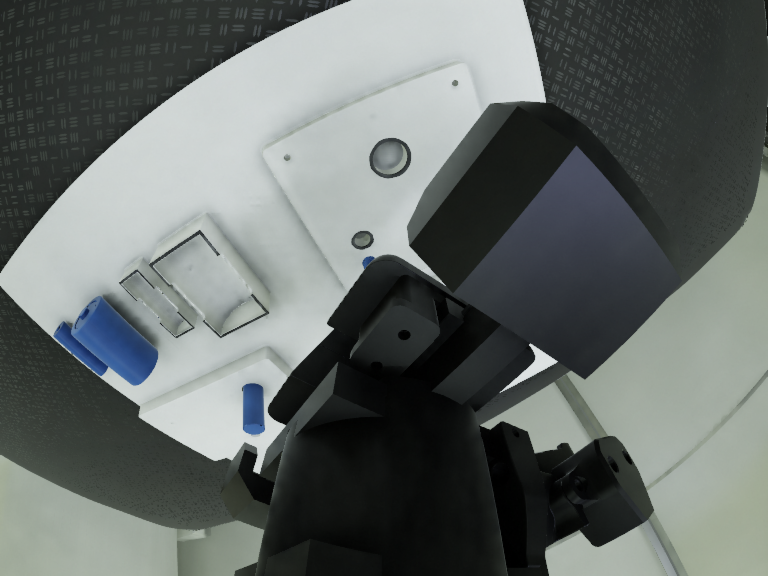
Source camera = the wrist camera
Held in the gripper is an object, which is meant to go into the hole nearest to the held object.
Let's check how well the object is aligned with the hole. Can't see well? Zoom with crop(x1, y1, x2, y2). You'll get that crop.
crop(320, 200, 420, 300)
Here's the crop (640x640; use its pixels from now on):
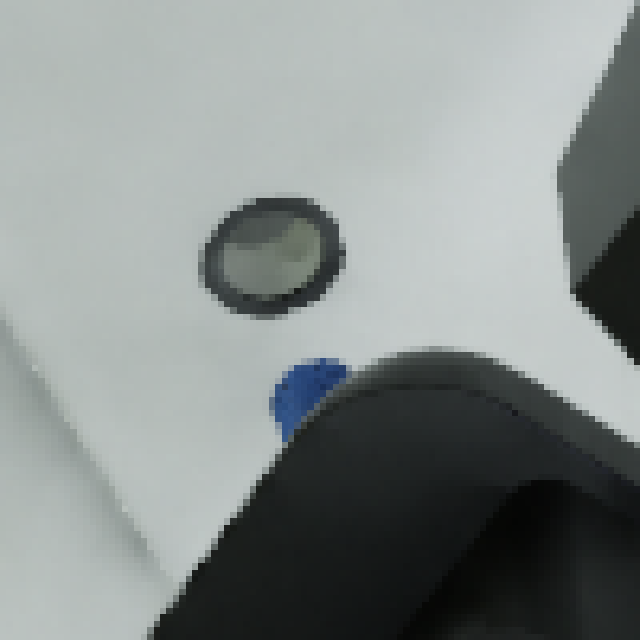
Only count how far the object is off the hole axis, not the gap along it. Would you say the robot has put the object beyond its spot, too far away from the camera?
Yes
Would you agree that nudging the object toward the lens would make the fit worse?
No
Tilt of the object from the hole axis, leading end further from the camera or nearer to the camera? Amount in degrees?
Unclear from this view: somewhere between 15° nearer and 16° further. A closer look or another angle would help.
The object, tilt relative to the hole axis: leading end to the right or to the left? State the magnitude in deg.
Unclear from this view: somewhere between 27° left and 3° right. I'd look again from closer, or from another side.
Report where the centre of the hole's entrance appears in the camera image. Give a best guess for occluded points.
(273, 257)
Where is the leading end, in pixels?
(316, 396)
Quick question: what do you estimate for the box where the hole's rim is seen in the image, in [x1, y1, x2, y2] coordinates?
[221, 212, 323, 302]
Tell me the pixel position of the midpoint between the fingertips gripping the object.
(418, 548)
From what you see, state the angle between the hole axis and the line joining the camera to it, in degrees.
33
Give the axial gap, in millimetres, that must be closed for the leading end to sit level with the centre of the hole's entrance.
13.8 mm
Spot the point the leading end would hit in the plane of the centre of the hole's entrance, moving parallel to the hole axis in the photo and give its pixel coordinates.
(284, 310)
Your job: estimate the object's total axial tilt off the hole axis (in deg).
7
